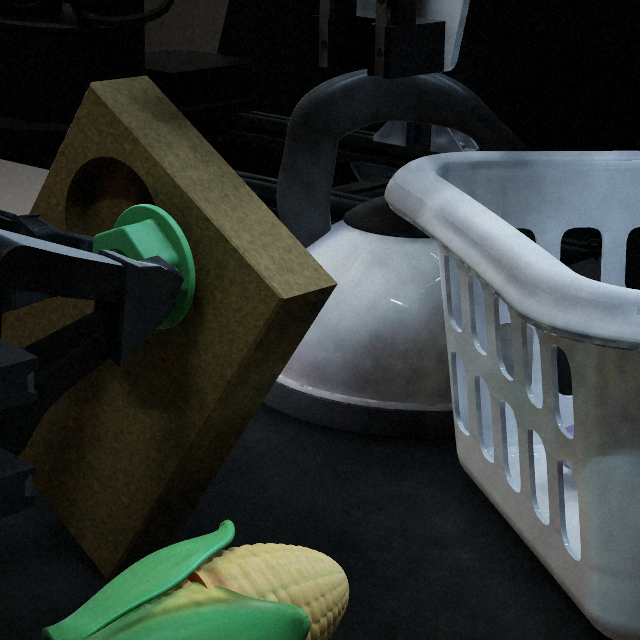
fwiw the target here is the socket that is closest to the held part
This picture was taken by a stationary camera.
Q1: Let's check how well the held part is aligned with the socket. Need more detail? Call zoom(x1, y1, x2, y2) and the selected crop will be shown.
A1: zoom(60, 140, 410, 490)
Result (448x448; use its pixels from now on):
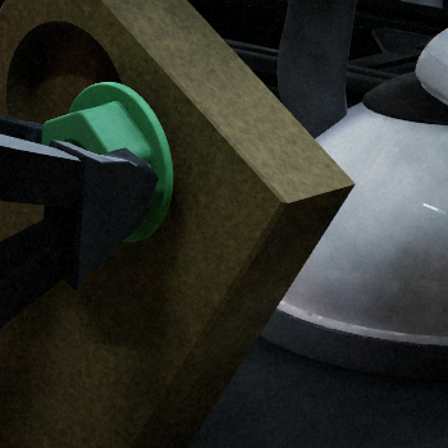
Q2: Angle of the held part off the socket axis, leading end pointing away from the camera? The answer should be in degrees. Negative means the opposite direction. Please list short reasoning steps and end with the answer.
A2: If it were straight, the held part would be seen about 47° from end-on
It's seen about 52° from end-on
Its rear end leans 52 - 47 = 5° farther from the camera, so its leading end points closer to the camera
Final answer: -5
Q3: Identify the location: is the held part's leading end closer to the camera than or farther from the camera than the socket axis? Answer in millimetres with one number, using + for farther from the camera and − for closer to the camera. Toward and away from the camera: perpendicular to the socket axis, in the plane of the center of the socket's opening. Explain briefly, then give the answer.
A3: Leading end at (121,161), socket at (65,109)
Gap along the axis ≈ 4.6 mm
Pushed straight in, it lands at (136,157)
Its miss has a component of 58.0 px closer to the camera
Scale that way ≈ 3.13 px/mm
Offset = 58.0 / 3.13 = 18.5 mm
Final answer: -18.5
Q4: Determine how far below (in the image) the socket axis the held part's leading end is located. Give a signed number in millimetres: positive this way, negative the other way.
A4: 13.6
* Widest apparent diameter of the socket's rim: 178 px
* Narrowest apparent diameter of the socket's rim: 118 px
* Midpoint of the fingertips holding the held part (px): (100,158)
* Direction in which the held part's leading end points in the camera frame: [0.70, -0.20, 0.68]
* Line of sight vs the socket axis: 48°
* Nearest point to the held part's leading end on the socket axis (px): (50,112)
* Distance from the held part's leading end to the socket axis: 23.0 mm
